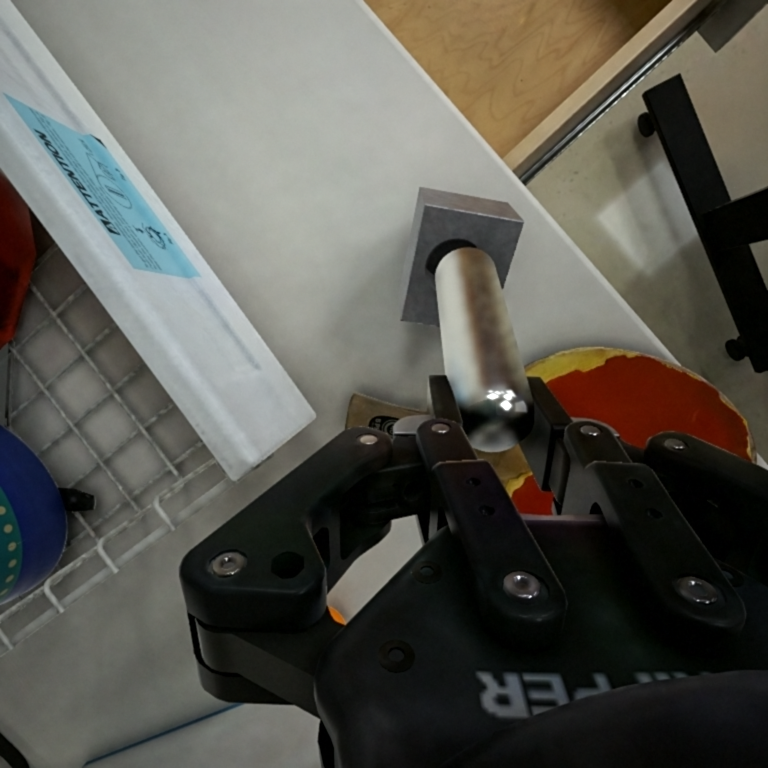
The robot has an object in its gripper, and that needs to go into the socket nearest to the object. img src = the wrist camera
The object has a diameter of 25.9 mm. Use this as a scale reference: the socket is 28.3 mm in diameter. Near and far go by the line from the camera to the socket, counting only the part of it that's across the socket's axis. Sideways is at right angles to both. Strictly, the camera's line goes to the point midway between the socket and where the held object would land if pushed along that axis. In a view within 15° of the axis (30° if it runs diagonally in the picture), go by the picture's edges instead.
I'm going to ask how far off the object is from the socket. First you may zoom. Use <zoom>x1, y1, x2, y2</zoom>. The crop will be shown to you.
<zoom>270, 140, 590, 460</zoom>
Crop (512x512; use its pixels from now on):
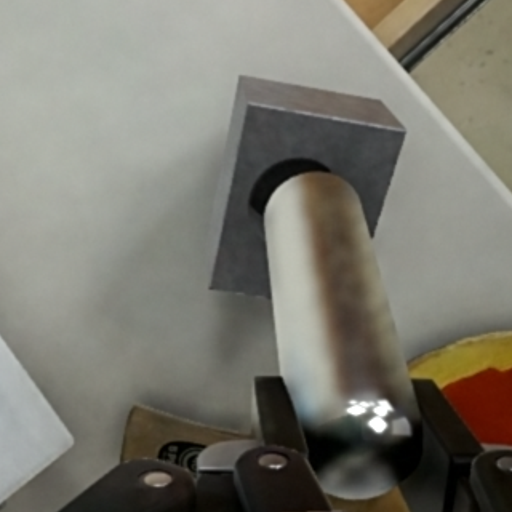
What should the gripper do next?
Tilt the object's tail end 5 deg to the right and 9 deg nearer to the camera, pivoting on its leading end. Move the object 3.5 mm to the left and 4.2 mm further from the camera. Then push it straight in.
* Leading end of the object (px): [311, 213]
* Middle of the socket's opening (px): [295, 205]
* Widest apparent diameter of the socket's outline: 98 px
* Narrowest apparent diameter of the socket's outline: 90 px
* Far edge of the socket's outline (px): [310, 246]
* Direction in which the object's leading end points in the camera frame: [0.02, -0.68, 0.73]
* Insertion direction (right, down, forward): [0.00, -0.54, 0.84]
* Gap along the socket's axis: 20.8 mm
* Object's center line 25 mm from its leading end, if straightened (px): [325, 249]
